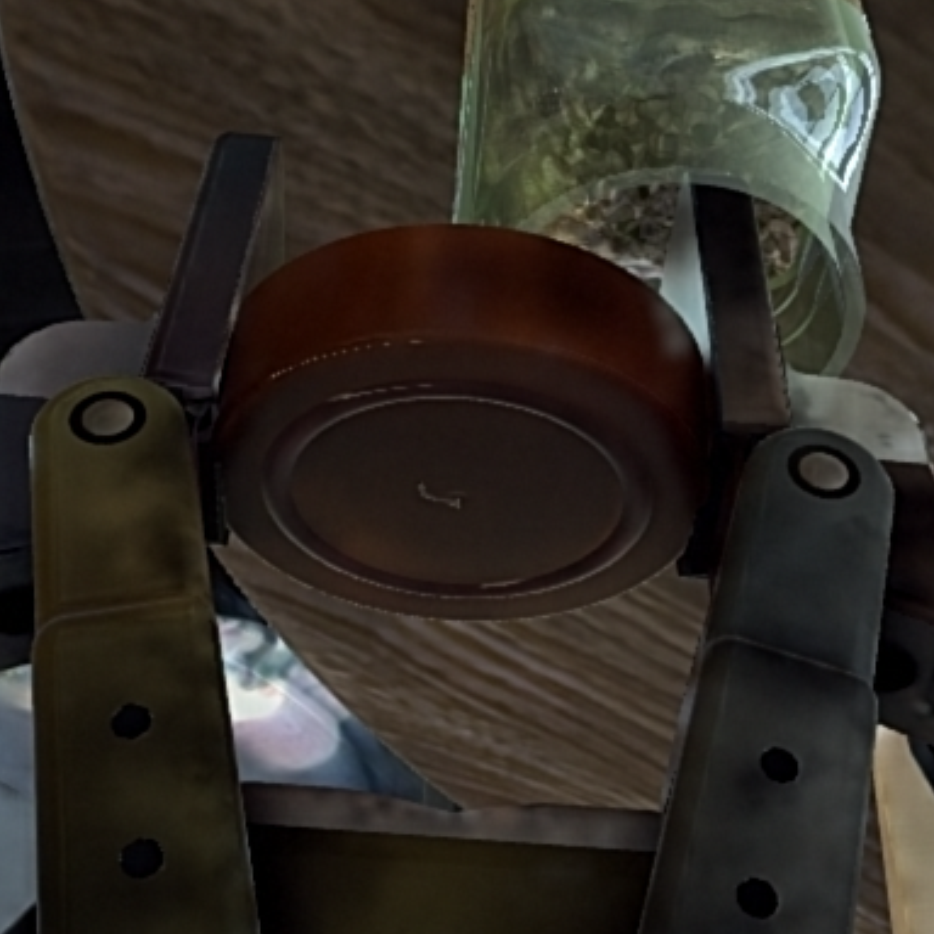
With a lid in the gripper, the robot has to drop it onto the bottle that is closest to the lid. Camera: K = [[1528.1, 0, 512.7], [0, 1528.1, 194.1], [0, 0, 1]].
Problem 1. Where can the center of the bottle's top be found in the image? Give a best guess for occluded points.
[668, 321]

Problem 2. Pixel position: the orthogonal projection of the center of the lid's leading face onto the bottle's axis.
[676, 398]

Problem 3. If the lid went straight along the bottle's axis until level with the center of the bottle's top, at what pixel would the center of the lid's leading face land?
[468, 310]

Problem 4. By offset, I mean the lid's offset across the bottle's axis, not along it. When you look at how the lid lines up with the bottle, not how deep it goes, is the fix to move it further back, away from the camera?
Yes

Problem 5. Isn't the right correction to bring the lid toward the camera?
No

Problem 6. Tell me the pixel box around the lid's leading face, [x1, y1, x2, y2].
[222, 221, 706, 519]

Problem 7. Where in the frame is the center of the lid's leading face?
[464, 387]

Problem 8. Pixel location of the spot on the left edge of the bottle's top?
[472, 325]

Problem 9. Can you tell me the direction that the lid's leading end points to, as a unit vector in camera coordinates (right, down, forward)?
[0.03, -0.72, 0.70]

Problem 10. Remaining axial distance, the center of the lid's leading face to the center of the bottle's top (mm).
10.5 mm

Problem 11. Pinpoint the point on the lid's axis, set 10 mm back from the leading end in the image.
[458, 478]

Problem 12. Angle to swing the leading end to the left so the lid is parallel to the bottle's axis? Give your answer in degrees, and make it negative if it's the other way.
+1

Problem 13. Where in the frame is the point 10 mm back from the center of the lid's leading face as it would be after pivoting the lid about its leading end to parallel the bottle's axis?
[459, 468]

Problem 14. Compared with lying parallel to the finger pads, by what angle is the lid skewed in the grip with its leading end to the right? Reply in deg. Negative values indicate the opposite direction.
0

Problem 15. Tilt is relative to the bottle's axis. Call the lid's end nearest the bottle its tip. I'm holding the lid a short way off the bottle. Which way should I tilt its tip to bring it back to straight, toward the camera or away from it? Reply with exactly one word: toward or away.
away

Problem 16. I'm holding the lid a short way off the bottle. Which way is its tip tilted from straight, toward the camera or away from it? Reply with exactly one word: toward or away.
toward
